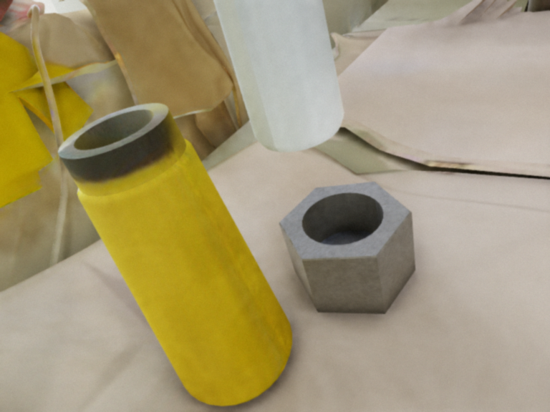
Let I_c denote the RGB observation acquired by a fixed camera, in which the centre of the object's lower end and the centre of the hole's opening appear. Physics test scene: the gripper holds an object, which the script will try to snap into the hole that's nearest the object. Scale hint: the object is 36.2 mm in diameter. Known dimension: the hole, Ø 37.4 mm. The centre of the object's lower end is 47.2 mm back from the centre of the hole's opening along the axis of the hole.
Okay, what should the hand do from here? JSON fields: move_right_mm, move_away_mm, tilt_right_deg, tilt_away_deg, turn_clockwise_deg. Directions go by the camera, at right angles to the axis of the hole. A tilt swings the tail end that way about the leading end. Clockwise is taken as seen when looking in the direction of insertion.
{"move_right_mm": 9.1, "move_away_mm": -2.0, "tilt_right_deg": 0, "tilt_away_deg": 4, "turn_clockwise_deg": 0}
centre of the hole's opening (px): (341, 216)
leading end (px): (299, 128)
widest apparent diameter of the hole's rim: 82 px
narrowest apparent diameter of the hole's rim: 51 px
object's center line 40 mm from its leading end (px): (273, 24)
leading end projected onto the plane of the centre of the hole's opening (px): (321, 218)
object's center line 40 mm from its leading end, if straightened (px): (274, 22)
